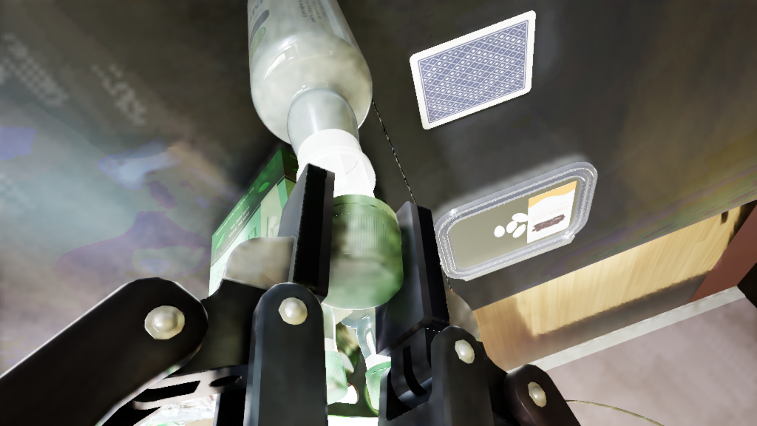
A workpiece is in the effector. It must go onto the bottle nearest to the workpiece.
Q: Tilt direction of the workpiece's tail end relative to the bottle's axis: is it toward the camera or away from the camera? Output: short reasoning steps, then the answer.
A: Leading end at [354, 225]
20 mm back along its center line: [353, 285]
If it were straight, that would be at [370, 284]
The difference has a component of 2.3 px toward the camera
At about 2.16 px/mm, that's 2.3 / 2.16 = 1.1 mm
Its tail end leans asin(1.1 / 20) = 3° that way, so its leading end points away from the camera
=> Toward

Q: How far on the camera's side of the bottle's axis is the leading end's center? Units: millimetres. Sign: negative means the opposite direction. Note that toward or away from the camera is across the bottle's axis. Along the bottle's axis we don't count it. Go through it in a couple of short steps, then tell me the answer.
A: Leading end at [354, 225], bottle at [343, 209]
Gap along the axis ≈ 5.1 mm
Pushed straight on, it lands at [350, 213]
Its miss has a component of 5.0 px away from the camera
Scale that way ≈ 2.35 px/mm
Offset = 5.0 / 2.35 = 2.1 mm
=> -2.1
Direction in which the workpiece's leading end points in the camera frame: [-0.03, -0.71, 0.70]
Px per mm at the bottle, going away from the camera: 2.4
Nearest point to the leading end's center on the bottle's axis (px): [346, 222]
